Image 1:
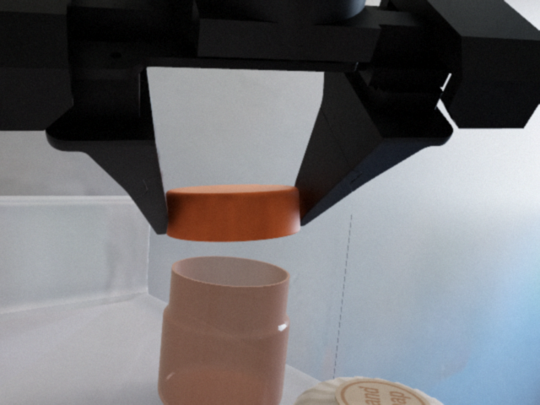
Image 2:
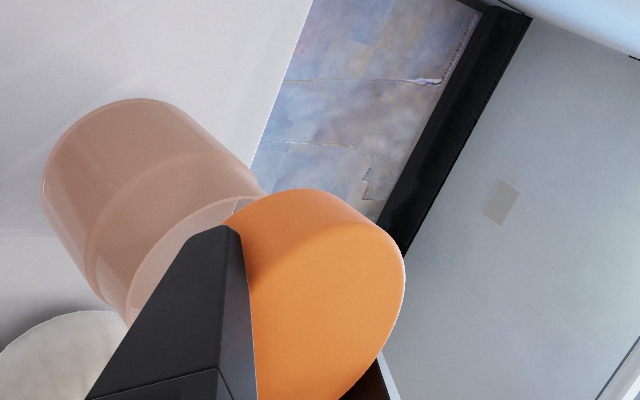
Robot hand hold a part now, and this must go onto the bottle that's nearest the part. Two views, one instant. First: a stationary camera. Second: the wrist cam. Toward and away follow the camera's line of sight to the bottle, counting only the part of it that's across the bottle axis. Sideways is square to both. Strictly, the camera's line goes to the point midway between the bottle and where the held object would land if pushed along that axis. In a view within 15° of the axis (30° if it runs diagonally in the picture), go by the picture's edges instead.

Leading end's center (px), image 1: (233, 230)
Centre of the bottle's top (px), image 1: (231, 269)
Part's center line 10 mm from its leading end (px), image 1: (233, 207)
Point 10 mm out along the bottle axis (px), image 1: (233, 246)
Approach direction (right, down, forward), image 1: [-0.10, 0.99, 0.11]
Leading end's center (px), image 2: (272, 293)
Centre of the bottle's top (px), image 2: (217, 277)
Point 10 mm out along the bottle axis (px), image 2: (238, 302)
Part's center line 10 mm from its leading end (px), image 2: (296, 316)
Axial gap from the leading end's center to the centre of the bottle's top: 15.1 mm
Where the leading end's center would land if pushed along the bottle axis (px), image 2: (238, 257)
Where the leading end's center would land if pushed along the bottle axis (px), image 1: (230, 265)

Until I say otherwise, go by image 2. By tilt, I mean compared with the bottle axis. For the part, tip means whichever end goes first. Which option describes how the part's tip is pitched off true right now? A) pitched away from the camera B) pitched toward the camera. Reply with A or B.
A
